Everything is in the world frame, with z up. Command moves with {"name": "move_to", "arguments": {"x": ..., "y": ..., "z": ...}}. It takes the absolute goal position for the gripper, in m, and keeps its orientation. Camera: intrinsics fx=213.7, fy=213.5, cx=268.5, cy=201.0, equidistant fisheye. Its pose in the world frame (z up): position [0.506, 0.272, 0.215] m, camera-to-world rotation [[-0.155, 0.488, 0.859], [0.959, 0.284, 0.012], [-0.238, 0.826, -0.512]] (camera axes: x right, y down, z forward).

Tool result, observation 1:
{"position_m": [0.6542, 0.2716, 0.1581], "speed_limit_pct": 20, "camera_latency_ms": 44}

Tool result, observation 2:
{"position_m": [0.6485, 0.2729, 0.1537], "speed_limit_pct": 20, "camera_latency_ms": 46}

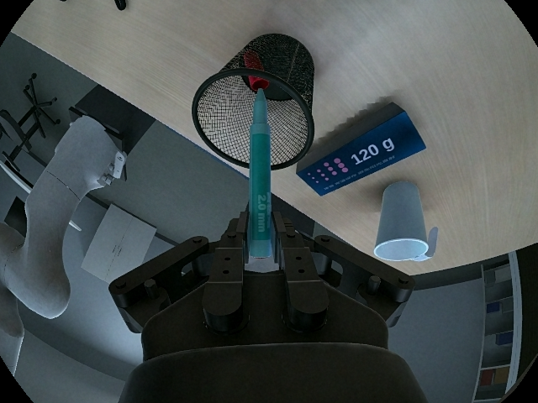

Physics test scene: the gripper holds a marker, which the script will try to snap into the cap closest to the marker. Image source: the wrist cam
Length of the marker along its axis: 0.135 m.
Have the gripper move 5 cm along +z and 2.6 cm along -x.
{"name": "move_to", "arguments": {"x": 0.6225, "y": 0.2729, "z": 0.2037}}
